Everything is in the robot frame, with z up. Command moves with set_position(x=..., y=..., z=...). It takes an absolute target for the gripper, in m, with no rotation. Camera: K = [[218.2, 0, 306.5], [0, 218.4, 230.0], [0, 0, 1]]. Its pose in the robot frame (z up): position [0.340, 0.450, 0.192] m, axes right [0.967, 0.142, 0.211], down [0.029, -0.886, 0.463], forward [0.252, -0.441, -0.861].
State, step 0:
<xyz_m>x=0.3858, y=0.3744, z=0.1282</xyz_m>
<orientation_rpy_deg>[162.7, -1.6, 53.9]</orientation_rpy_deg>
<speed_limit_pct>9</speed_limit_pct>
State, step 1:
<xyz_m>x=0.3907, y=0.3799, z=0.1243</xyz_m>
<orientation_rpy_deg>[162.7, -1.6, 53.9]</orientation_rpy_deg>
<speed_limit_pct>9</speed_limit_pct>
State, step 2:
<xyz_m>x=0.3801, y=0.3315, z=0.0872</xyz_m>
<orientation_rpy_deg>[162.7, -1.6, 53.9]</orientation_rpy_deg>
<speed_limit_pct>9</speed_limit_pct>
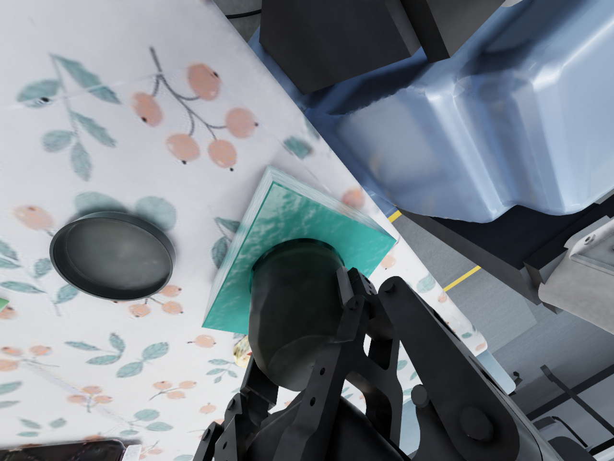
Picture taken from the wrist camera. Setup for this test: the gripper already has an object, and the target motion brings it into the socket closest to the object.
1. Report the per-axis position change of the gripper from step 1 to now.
x=-0.0106, y=-0.0484, z=-0.0371
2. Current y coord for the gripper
0.3315 m
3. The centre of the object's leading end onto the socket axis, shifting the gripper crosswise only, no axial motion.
set_position(x=0.3799, y=0.3311, z=0.0872)
